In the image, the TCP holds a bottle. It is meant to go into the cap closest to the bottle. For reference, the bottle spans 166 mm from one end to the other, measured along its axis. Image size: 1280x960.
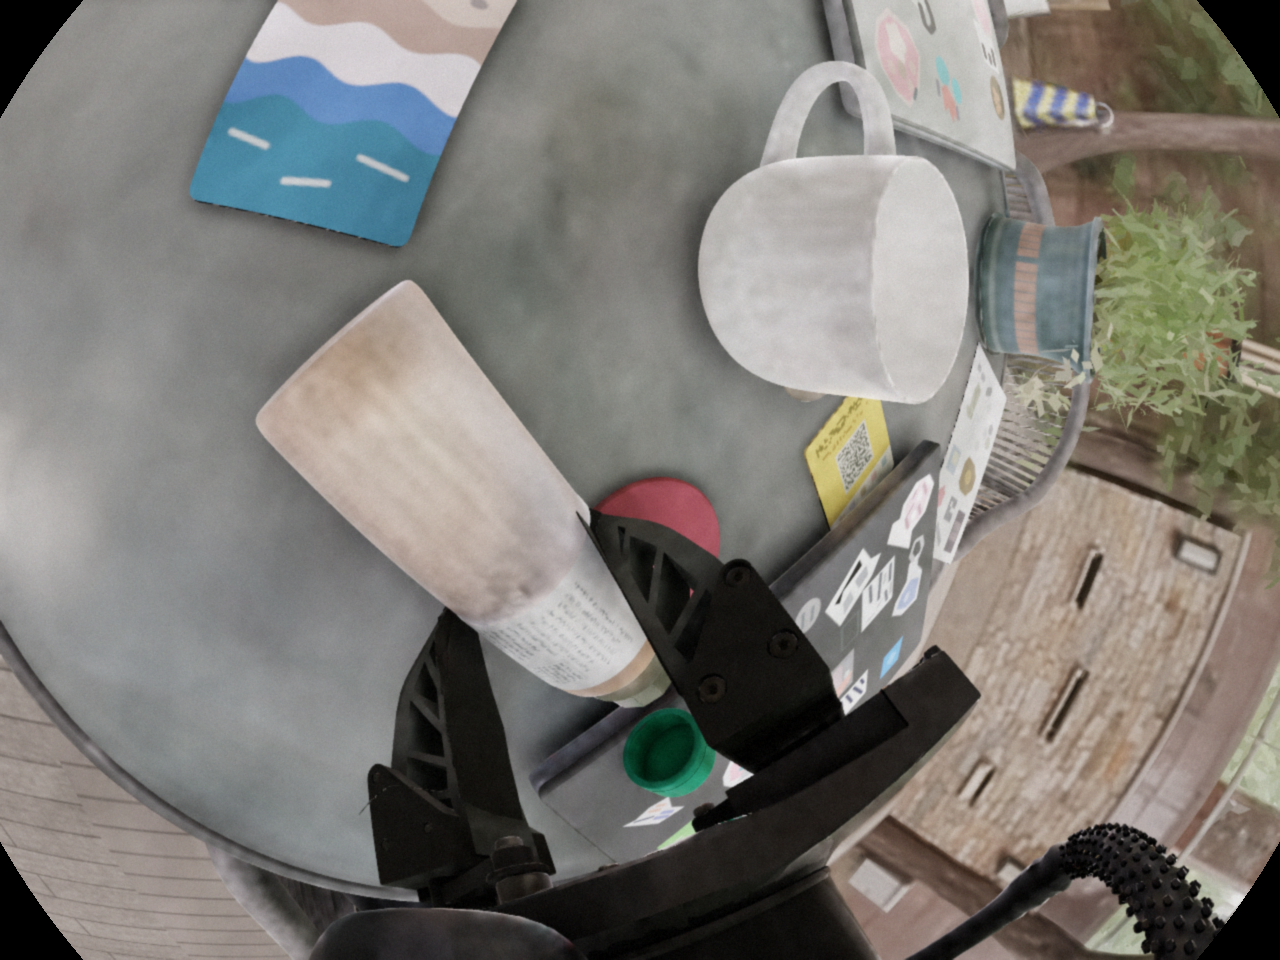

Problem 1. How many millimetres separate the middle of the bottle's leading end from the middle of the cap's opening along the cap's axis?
34.3 mm
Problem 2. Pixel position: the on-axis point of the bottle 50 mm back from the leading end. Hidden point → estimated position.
(573, 610)
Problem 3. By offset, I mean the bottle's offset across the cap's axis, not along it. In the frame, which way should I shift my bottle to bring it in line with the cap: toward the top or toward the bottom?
bottom
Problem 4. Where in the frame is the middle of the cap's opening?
(660, 747)
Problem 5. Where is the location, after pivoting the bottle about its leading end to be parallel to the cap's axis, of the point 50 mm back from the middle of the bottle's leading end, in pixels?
(566, 602)
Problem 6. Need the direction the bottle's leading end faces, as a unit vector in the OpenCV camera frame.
[0.46, 0.67, 0.58]
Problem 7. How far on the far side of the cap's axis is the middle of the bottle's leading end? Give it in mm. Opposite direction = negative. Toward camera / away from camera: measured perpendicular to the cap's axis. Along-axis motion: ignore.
+8.5
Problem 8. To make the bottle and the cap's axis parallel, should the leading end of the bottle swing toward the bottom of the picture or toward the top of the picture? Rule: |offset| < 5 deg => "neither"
neither
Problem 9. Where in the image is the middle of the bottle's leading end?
(638, 669)
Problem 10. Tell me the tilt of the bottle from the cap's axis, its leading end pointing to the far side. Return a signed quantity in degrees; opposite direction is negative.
+7
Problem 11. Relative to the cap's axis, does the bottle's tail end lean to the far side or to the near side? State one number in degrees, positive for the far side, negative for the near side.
-7
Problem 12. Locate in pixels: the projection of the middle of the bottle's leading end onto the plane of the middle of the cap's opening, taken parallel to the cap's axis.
(677, 704)
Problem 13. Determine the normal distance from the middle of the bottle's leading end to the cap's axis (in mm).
22.3 mm
